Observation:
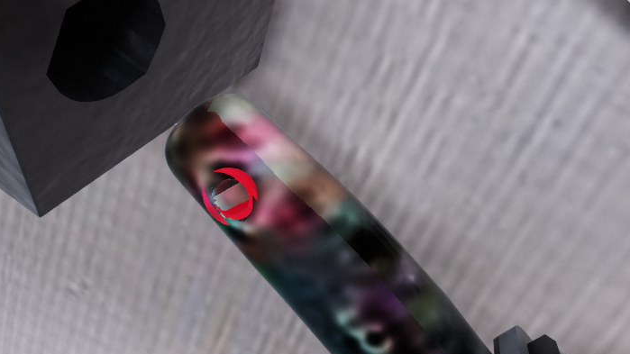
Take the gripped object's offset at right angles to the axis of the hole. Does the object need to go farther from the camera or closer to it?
Closer to the camera, by 10.9 mm.
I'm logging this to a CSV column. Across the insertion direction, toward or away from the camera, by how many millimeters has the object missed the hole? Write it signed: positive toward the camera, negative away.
-10.9
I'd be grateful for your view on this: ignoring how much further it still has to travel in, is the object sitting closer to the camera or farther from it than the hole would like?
farther
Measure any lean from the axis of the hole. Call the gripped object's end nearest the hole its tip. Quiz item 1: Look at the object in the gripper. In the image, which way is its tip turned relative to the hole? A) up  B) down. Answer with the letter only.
A
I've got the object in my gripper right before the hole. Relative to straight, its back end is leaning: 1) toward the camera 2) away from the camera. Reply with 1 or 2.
2
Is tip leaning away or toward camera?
toward
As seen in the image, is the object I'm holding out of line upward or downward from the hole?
downward
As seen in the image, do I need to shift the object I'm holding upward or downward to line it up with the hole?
upward
